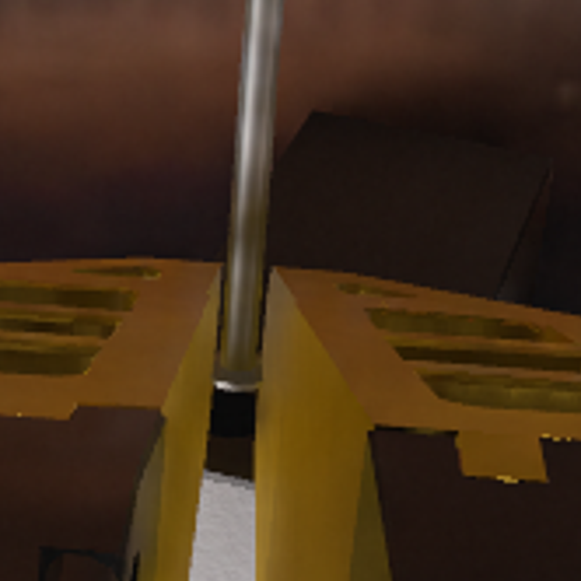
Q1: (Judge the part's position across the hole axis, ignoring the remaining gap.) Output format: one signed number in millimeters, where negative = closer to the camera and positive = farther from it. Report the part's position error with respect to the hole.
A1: -6
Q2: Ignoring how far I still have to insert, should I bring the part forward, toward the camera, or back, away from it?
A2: I should bring it back.
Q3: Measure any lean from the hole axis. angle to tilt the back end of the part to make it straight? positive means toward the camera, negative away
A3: +6.1°
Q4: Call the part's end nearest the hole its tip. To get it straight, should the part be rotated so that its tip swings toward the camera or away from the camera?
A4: Away from the camera
